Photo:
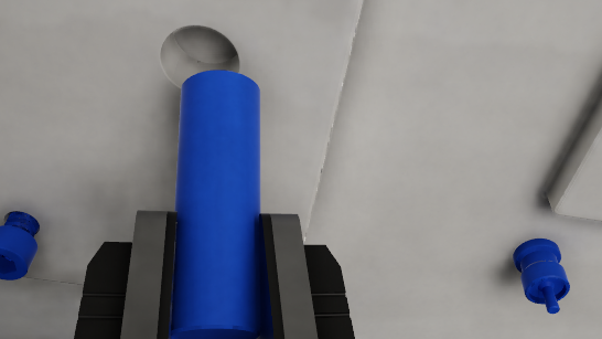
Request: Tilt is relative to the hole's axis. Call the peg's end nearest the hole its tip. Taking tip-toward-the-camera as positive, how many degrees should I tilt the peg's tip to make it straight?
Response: -23 degrees
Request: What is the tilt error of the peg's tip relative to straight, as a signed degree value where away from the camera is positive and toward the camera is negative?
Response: -23°
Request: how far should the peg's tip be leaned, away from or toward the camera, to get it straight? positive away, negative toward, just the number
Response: +23°
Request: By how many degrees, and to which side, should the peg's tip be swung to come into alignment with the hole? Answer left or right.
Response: 11 degrees, right
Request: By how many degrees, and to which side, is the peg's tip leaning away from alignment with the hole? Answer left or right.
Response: 11 degrees, left
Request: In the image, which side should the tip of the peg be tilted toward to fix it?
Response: Right
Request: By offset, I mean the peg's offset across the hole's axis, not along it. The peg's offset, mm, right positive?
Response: 5.7 mm
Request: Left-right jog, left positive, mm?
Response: 5.7 mm
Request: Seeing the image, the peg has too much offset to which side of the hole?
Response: The right
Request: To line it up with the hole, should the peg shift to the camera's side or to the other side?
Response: the other side
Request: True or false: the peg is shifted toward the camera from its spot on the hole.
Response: True
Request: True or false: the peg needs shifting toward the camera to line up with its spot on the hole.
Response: False
